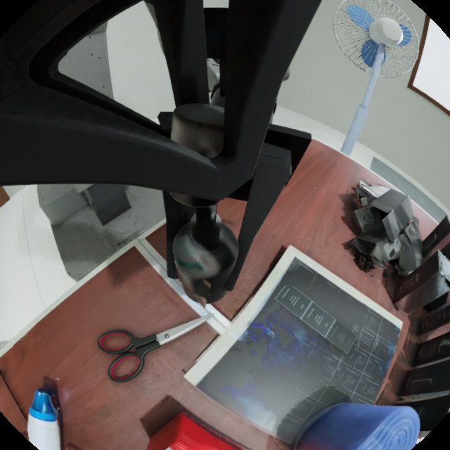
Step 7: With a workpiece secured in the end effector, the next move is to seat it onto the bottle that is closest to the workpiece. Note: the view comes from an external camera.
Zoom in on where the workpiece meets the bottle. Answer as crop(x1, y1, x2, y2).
crop(90, 80, 270, 260)
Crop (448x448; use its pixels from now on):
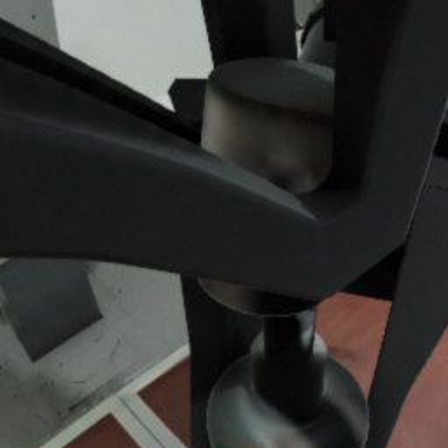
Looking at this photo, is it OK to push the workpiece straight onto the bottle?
No. Swing the workpiece's rear end 9 degrees left, pivoting on its leading end. Shift the workpiece 3.6 mm right and 3.2 mm to the far side. Then guide it straight on.
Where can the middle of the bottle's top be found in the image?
[289, 304]
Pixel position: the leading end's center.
[265, 268]
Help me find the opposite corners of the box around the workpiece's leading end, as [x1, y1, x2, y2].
[193, 228, 335, 319]
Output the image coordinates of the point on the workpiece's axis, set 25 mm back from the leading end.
[293, 106]
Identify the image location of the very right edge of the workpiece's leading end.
[334, 275]
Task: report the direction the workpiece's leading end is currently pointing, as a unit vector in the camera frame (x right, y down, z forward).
[-0.21, 0.65, 0.73]
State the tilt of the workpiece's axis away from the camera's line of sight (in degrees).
52 degrees
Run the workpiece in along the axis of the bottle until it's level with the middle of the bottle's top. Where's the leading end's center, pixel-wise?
[267, 319]
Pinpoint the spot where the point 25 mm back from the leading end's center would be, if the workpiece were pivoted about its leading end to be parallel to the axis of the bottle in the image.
[261, 106]
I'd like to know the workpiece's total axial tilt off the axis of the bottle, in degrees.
9 degrees
